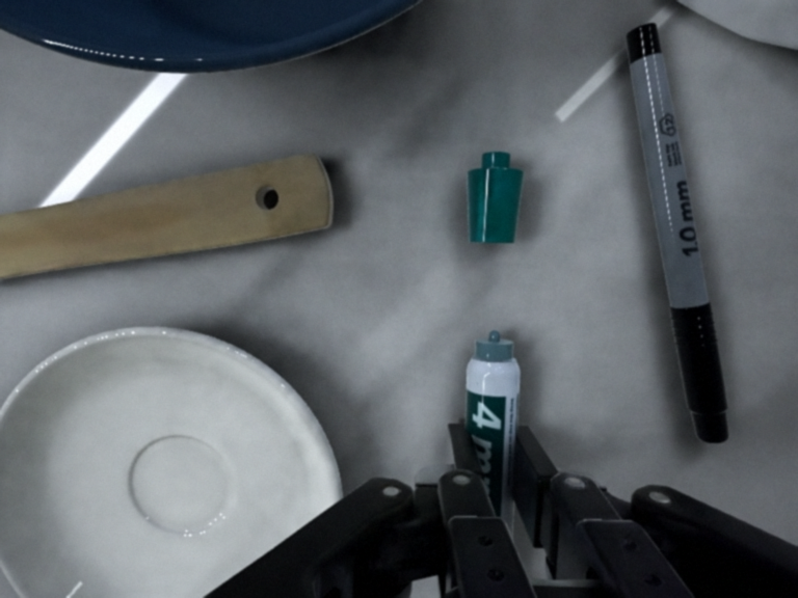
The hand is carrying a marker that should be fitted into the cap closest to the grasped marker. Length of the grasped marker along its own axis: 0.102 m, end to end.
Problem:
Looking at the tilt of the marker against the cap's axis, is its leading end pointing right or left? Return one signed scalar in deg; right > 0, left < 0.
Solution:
-0.6
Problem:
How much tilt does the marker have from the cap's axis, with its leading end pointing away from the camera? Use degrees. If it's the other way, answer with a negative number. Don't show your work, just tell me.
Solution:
2.7
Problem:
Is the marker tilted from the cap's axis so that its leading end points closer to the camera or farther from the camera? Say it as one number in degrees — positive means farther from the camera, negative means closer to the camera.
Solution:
2.7
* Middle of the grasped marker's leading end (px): (494, 330)
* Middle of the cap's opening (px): (491, 242)
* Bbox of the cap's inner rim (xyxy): [471, 242, 512, 243]
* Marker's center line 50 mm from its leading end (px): (488, 475)
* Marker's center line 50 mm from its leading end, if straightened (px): (487, 472)
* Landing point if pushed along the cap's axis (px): (499, 242)
